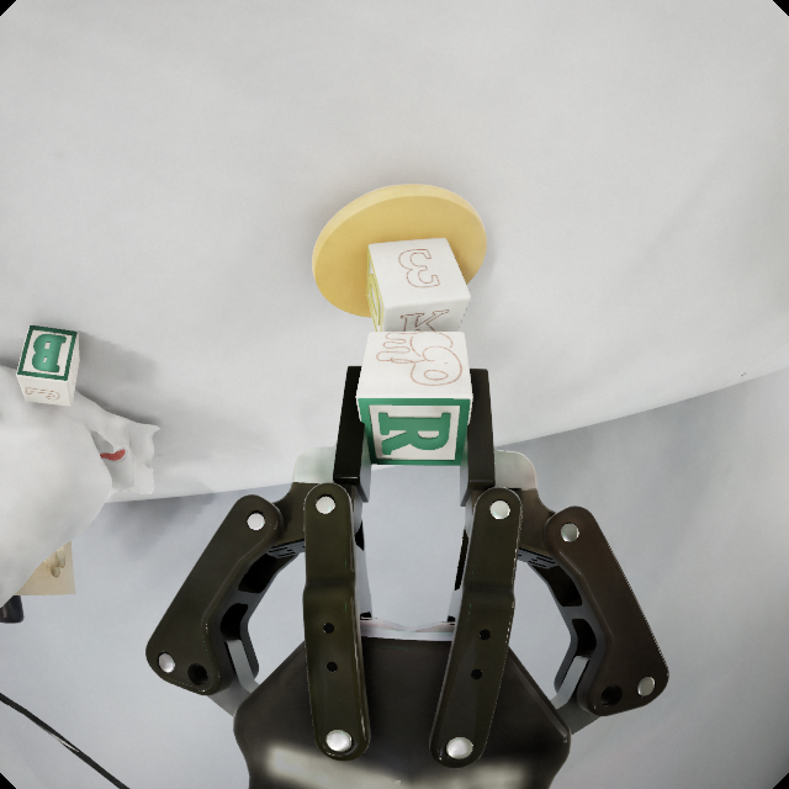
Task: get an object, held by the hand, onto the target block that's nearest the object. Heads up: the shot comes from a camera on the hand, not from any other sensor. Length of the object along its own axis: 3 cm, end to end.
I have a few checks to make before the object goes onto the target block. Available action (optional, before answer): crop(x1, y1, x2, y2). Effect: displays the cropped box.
crop(280, 220, 550, 490)
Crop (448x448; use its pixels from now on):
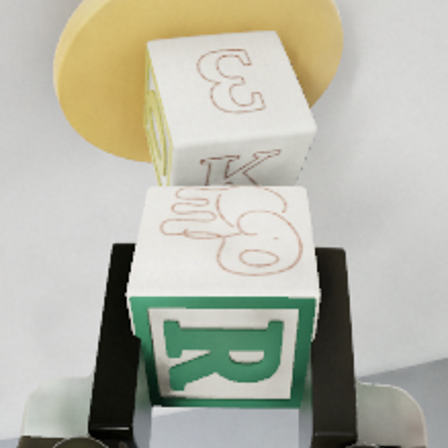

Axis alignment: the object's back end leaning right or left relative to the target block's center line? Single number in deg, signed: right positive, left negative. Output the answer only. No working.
-10

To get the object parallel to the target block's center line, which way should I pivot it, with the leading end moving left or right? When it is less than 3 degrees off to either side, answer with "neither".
left

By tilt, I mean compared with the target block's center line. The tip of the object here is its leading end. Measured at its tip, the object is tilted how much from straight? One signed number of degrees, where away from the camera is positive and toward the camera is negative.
+27°

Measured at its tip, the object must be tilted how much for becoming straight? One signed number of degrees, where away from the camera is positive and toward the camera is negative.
-27°

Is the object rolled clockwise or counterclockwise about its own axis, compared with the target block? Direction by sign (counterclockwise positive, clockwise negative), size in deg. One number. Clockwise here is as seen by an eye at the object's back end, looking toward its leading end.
6
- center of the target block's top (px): (238, 179)
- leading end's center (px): (228, 244)
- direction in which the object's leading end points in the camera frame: [0.07, -0.69, 0.72]
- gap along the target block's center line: 14.8 mm
